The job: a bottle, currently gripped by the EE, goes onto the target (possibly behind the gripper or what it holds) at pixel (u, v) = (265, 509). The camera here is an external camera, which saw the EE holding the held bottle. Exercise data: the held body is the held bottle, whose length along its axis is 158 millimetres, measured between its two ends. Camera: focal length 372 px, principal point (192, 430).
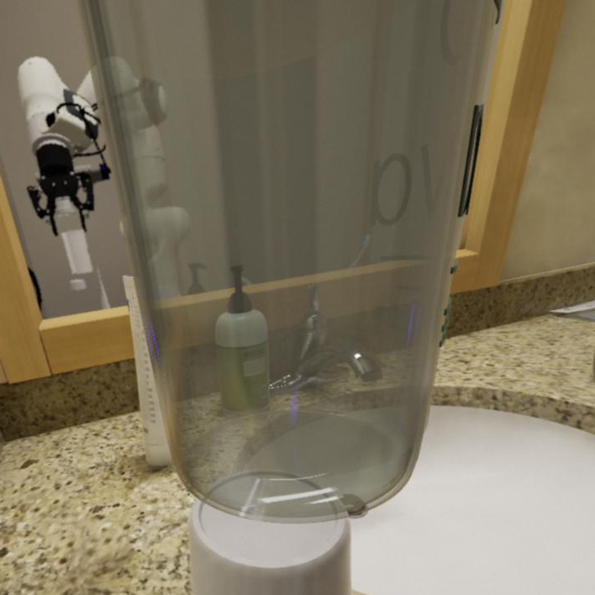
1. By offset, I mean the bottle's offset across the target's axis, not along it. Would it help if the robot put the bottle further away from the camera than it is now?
No

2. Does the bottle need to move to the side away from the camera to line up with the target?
No

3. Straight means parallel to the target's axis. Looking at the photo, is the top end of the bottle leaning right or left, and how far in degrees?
Left, 2°

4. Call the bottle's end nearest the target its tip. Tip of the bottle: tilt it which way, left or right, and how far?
2° to the left

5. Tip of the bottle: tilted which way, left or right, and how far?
2° to the right

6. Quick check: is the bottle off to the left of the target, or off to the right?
It's off to the right.
